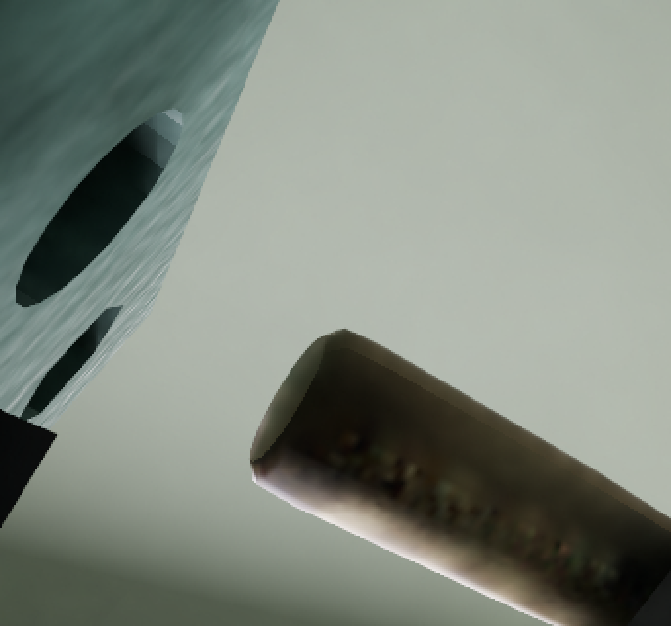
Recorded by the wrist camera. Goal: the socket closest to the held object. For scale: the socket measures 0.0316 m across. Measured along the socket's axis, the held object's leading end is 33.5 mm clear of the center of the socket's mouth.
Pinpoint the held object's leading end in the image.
(287, 396)
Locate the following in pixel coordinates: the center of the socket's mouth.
(105, 208)
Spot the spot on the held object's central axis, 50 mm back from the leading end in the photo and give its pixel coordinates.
(553, 535)
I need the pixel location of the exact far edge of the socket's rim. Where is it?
(124, 225)
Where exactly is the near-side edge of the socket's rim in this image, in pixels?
(78, 183)
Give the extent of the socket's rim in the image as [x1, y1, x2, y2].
[15, 110, 182, 307]
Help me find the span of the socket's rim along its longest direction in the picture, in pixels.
251 px
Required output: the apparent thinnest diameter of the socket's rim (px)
62 px
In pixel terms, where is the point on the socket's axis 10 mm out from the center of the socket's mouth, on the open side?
(173, 253)
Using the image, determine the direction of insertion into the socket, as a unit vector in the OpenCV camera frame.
[-0.78, -0.58, -0.25]
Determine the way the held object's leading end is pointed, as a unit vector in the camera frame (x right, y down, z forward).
[-0.78, -0.51, -0.36]
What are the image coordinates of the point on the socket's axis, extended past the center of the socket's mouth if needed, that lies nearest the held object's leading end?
(321, 352)
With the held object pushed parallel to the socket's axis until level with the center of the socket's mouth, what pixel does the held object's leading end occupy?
(70, 256)
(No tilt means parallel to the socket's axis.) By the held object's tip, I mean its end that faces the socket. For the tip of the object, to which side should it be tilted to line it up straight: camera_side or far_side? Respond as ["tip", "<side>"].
["tip", "far_side"]
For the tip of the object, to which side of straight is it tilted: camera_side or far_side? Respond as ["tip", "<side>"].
["tip", "camera_side"]
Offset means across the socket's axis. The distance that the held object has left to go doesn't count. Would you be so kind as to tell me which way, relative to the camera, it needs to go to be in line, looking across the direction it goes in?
Toward the camera
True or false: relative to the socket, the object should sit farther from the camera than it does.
False
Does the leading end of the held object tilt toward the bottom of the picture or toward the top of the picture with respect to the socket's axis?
down
